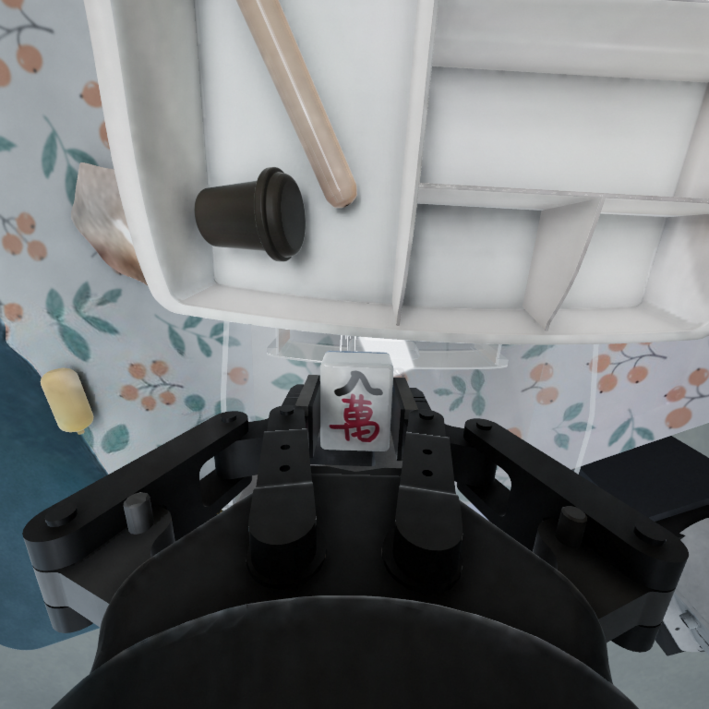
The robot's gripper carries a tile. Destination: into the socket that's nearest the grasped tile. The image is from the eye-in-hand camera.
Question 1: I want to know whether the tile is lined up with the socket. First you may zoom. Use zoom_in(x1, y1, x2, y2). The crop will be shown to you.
zoom_in(270, 300, 450, 480)
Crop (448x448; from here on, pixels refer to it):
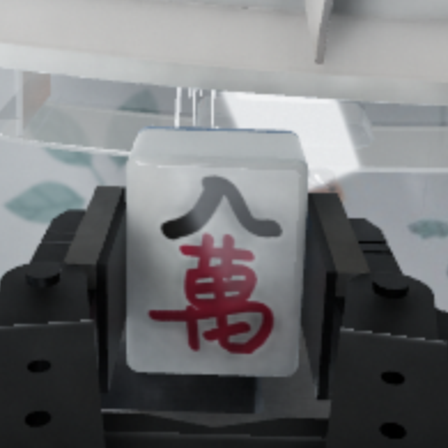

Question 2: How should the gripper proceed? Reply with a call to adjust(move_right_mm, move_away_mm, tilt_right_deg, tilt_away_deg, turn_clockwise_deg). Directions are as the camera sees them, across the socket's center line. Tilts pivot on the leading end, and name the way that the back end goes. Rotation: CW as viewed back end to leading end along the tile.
adjust(-7.3, 1.9, 1, -2, -1)
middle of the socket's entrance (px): (175, 375)
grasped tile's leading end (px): (212, 348)
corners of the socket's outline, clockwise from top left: (97, 340), (258, 345), (264, 414), (80, 408)
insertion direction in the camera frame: [-0.04, 0.95, 0.30]
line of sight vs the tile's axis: 60°
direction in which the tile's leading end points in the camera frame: [-0.02, 0.96, 0.27]

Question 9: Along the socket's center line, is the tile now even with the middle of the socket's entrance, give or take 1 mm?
no
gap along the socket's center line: 7.6 mm
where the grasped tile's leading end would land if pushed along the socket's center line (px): (211, 381)
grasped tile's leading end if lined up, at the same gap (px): (176, 342)
